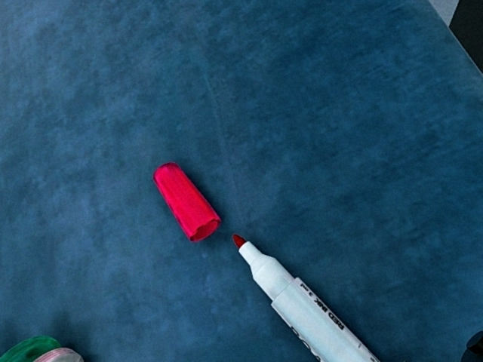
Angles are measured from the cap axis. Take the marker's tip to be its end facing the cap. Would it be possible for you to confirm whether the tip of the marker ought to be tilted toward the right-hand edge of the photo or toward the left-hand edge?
It ought to be tilted toward the right-hand edge.
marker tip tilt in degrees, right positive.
-6
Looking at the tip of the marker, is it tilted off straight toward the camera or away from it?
Away
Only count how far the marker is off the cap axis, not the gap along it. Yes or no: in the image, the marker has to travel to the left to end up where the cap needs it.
Yes
